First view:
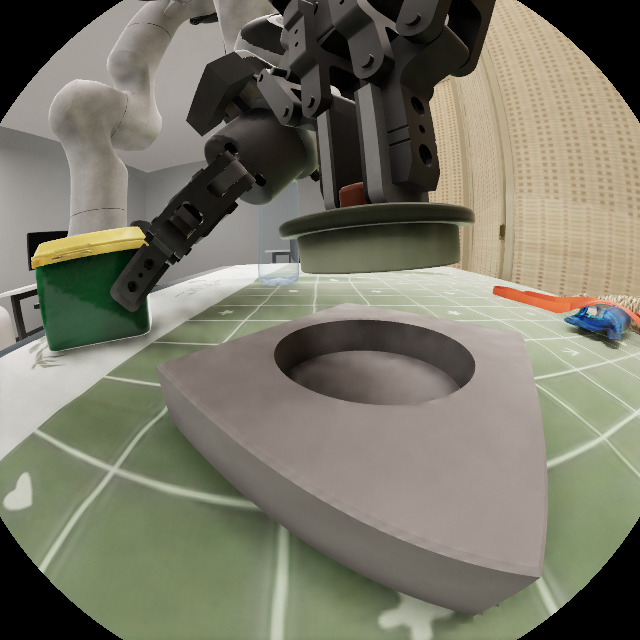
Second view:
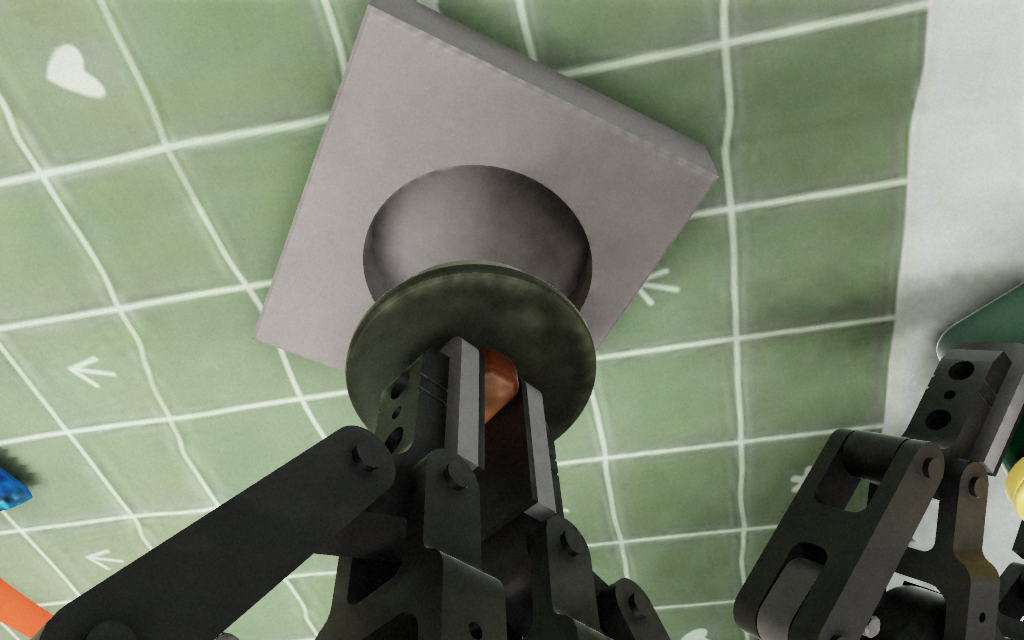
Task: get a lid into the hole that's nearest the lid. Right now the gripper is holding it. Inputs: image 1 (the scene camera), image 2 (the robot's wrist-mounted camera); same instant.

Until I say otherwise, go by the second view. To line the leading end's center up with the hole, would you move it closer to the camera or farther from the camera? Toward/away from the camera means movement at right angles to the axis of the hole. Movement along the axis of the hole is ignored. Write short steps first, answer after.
The second view: leading end at [470, 344], hole at [477, 271]
The first view: leading end at [380, 262], hole at [375, 347]
Let g be the gap along the axis, d the offset away from the second view's camera, and s the offset to the right in the second view
s ≈ 0.4 mm
In the second view it looks 18.3 mm out along the axis: 0.53 g + 0.85 d = 18.3
In the first view it looks 26.0 mm out along the axis: 0.93 g + 0.37 d + 0.04 s = 26.0
Solving: g = 25.8 mm, d = 5.5 mm
So: closer
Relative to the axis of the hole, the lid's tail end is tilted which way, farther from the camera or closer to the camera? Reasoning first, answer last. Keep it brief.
If it were straight, the lid would be seen about 38° from end-on
It's seen about 36° from end-on
Its tail end leans 38 - 36 = 2° closer to the camera, so its leading end points farther from the camera
So: closer
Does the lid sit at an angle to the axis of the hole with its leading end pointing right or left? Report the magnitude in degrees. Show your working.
Leading end at [470, 344]
10 mm back along its center line: [472, 369]
If it were straight, that would be at [467, 370]
The difference has a component of 4.5 px right
At about 4.19 px/mm, that's 4.5 / 4.19 = 1.1 mm
Its tail end leans asin(1.1 / 10) = 6° that way, so its leading end points left
So: left, 6 degrees
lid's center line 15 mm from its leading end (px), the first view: [375, 214]
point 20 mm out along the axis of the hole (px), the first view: [379, 283]
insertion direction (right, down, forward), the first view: [0.00, 0.96, 0.28]
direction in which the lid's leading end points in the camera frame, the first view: [0.12, 0.95, 0.28]
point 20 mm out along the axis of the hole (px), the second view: [472, 313]
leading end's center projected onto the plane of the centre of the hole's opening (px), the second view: [477, 287]
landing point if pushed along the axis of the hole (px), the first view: [376, 341]
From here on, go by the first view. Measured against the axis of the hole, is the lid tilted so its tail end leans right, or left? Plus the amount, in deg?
left, 6 degrees
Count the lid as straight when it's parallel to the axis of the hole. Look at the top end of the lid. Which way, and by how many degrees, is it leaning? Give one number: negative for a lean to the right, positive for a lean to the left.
+6°
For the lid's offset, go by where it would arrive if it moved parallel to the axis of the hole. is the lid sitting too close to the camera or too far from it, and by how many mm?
too far from the camera, 5.3 mm
